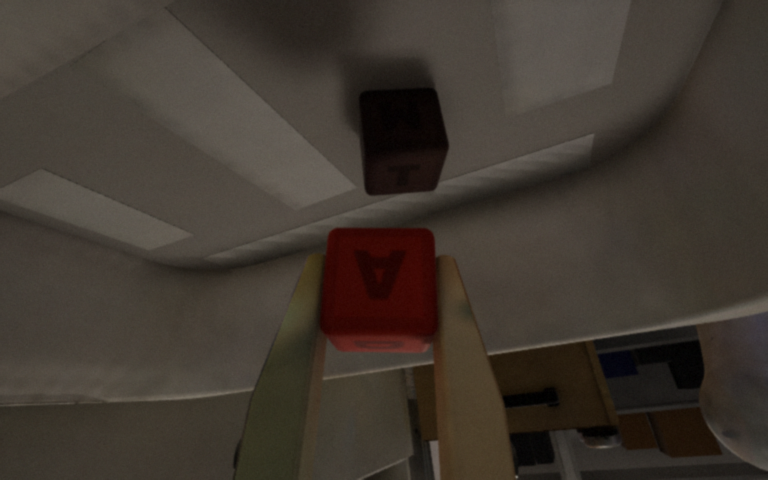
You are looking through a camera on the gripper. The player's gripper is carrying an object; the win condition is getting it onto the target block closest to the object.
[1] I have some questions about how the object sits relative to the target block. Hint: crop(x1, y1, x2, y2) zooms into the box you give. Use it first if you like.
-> crop(230, 60, 610, 440)
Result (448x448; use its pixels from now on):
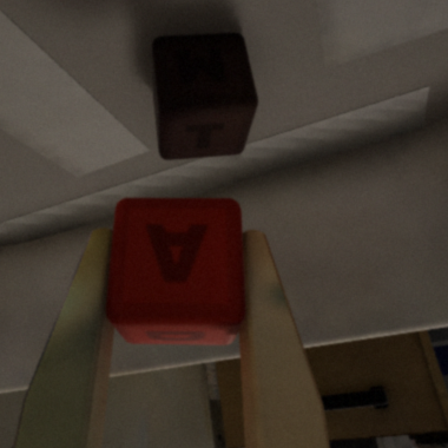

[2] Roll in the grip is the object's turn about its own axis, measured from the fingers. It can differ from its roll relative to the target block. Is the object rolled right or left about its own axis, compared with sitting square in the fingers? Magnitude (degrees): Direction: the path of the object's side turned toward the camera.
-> 1° left

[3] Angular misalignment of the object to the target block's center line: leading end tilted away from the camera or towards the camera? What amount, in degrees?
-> 2° away

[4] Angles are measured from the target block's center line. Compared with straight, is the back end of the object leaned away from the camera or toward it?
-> Toward the camera

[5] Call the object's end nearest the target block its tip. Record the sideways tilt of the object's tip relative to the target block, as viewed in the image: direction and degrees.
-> Right, 7°

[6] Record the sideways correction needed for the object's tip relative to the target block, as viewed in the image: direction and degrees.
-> Left, 7°

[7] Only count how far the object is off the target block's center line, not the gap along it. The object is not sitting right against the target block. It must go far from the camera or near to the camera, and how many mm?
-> Far from the camera, by 13 mm.

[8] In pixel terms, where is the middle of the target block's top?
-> (206, 136)

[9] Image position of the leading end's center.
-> (179, 220)

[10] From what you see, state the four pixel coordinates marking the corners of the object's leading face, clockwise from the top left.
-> (117, 194), (239, 194), (229, 241), (132, 240)

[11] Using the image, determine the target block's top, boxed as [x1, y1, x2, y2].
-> [162, 105, 258, 162]

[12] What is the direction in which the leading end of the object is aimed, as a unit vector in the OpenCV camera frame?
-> [0.02, -0.90, 0.44]

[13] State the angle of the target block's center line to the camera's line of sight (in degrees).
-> 56

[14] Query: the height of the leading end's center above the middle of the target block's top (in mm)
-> 37

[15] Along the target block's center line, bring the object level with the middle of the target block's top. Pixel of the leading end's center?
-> (167, 119)

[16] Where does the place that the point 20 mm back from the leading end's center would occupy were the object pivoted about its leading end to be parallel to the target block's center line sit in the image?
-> (187, 284)
